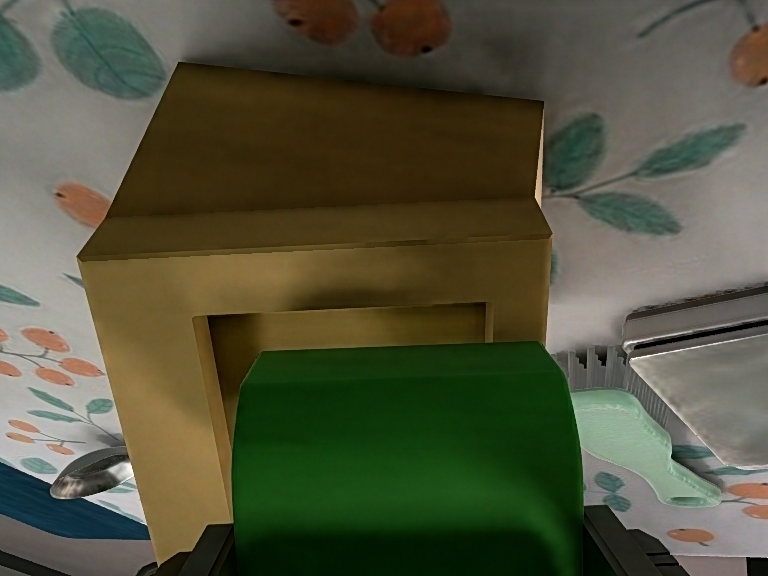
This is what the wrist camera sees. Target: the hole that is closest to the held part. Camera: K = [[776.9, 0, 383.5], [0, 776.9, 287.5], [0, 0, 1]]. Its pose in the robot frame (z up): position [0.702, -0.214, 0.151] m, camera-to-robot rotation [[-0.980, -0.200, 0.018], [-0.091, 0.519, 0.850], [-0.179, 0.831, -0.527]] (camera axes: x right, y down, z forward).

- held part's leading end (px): [404, 479]
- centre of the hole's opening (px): [352, 429]
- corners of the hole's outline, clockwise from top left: [191, 316], [493, 301], [488, 524], [233, 536]
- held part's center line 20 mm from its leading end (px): [407, 521]
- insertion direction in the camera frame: [-0.02, -0.48, 0.88]
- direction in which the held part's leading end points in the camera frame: [0.00, -0.18, 0.98]
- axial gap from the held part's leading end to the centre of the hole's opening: 12.6 mm
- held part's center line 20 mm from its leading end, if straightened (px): [408, 547]
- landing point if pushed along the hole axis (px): [402, 442]
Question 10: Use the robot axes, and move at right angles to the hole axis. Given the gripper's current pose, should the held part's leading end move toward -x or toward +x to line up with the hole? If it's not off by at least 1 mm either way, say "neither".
+x
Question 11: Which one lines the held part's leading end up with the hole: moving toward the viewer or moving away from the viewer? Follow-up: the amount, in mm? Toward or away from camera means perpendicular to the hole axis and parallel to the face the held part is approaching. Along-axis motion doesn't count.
4.4 mm toward
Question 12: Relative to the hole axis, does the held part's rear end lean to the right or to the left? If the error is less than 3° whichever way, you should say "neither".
neither
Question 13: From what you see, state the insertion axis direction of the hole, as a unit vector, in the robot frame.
[0.13, 0.50, -0.86]
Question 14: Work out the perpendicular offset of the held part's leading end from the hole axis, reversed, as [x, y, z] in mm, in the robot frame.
[12.5, -2.7, 0.3]
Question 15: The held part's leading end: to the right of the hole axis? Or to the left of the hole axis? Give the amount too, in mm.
12.0 mm right
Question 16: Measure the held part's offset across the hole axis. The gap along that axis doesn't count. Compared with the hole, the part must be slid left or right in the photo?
Left
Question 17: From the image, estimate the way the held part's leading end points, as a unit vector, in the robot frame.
[0.05, 0.74, -0.67]
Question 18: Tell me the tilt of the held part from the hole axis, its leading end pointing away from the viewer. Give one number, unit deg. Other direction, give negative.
18
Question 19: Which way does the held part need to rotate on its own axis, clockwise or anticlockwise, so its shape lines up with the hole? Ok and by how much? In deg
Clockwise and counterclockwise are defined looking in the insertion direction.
1° anticlockwise
